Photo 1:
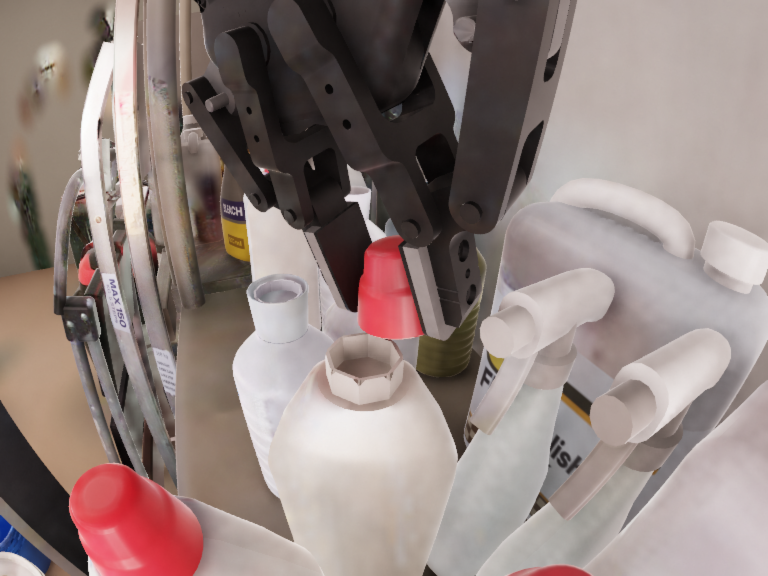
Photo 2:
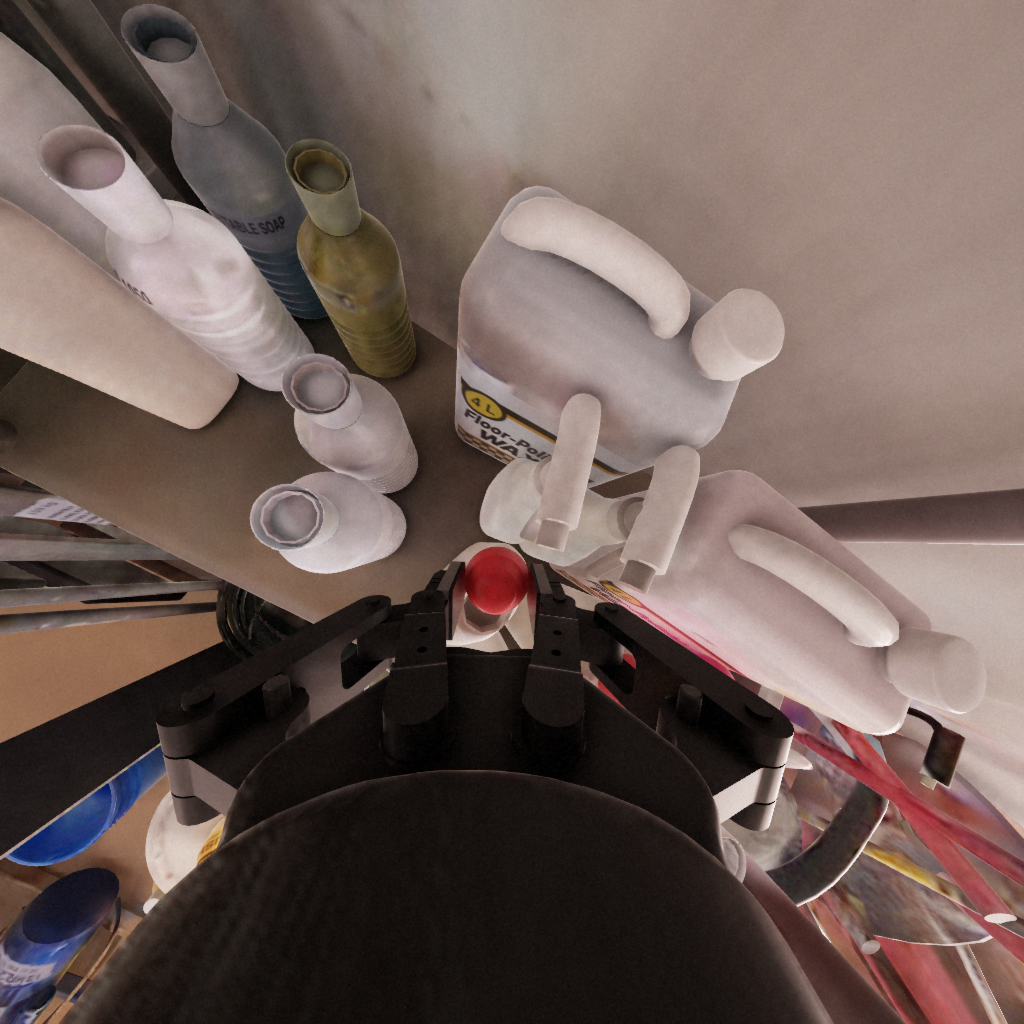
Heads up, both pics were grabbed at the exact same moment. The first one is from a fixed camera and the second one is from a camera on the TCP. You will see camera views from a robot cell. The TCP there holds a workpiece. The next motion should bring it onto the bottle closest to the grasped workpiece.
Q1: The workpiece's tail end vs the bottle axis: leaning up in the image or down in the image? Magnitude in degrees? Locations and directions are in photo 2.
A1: 3° down
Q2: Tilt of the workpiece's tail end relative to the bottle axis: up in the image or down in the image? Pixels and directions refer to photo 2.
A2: down
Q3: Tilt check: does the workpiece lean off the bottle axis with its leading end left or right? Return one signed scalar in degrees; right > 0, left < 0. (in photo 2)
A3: 10
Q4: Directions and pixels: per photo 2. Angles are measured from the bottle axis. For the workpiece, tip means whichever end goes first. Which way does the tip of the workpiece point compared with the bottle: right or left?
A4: Right
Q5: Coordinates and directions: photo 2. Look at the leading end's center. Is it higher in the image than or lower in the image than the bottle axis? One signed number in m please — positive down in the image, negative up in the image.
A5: -0.018
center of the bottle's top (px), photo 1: (364, 353)
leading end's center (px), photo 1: (404, 314)
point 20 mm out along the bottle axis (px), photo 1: (364, 306)
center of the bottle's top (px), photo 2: (486, 609)
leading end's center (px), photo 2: (496, 579)
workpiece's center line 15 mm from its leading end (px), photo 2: (496, 585)
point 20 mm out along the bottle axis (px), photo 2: (490, 618)
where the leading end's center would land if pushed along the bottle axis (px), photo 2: (494, 576)
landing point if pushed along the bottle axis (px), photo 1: (402, 336)
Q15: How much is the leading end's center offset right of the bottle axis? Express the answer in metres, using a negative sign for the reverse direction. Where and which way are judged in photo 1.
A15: 0.014
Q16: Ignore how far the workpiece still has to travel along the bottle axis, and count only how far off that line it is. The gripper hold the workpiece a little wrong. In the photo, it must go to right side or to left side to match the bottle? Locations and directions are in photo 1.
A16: Left side
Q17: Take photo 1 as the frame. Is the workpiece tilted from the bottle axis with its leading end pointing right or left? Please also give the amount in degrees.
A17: 10° right
